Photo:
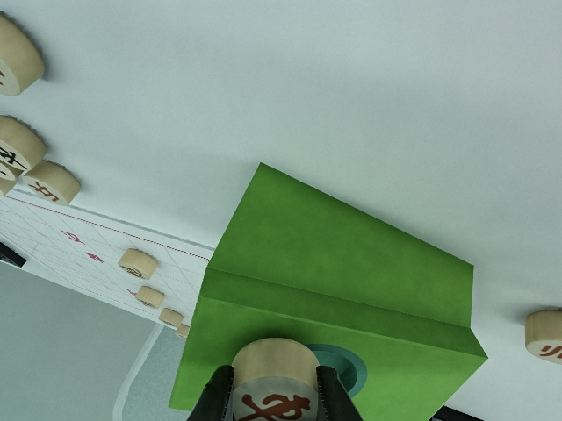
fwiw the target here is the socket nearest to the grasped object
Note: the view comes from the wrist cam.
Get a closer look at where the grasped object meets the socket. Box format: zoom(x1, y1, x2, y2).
zoom(80, 81, 420, 421)
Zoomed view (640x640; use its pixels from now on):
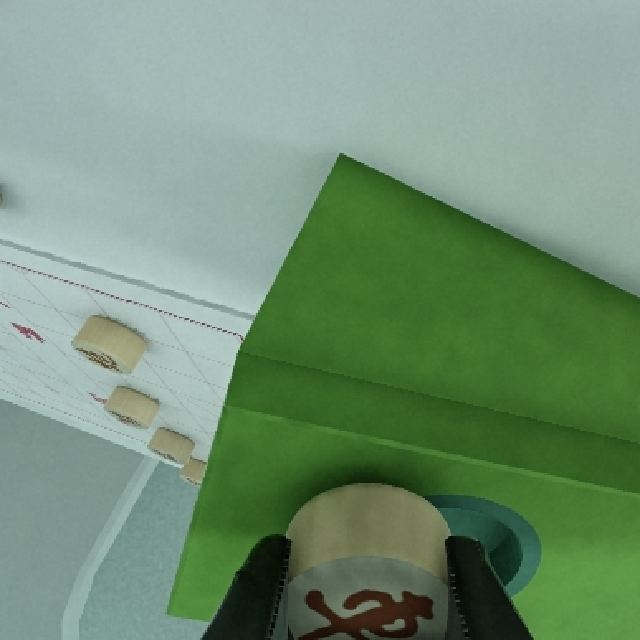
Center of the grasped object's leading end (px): (368,540)
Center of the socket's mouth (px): (439,561)
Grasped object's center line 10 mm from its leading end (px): (367,602)
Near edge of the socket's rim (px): (438,508)
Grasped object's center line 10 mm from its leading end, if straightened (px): (369,606)

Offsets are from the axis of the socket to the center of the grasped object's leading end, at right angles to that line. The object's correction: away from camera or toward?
Away from the camera.

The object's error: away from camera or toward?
Toward the camera.

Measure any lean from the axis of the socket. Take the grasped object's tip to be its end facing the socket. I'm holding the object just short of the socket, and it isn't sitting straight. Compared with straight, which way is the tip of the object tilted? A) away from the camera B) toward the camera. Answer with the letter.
A
